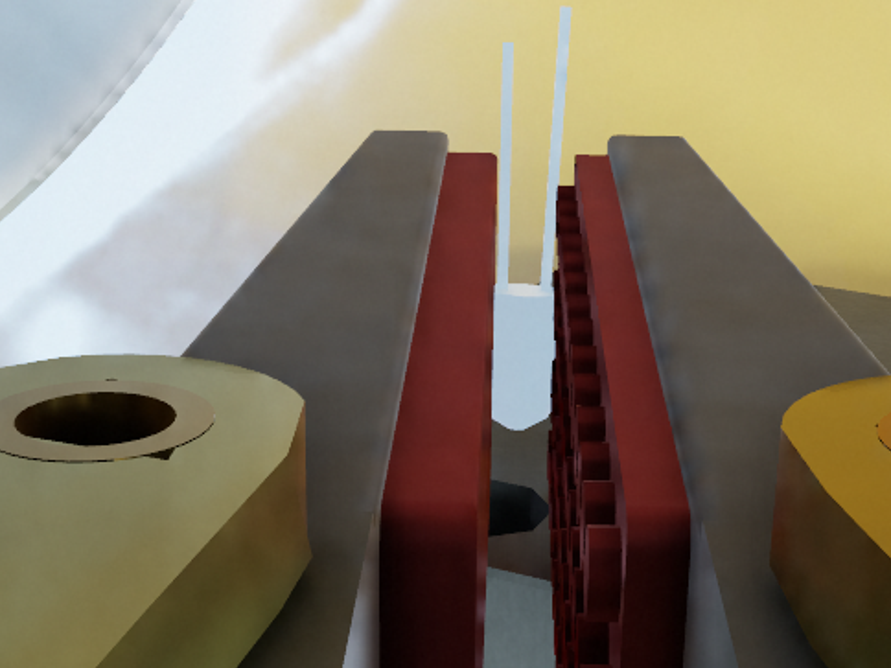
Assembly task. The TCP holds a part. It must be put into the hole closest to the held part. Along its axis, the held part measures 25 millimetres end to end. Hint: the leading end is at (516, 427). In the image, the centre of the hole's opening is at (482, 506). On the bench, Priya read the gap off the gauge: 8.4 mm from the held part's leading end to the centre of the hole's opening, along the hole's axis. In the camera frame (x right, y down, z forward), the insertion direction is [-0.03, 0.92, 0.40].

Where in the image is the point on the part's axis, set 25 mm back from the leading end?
(540, 9)
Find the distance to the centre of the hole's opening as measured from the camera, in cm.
11.9 cm
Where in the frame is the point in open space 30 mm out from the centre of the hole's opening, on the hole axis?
(501, 53)
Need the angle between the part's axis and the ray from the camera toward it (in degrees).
78.1°
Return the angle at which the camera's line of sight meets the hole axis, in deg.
64.9°
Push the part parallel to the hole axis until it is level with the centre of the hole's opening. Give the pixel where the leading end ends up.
(510, 550)
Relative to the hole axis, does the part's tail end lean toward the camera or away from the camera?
away
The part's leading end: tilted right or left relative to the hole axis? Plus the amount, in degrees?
left, 0.5°
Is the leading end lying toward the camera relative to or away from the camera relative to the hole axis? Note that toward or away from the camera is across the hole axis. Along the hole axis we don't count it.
toward
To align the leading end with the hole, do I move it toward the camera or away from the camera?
away
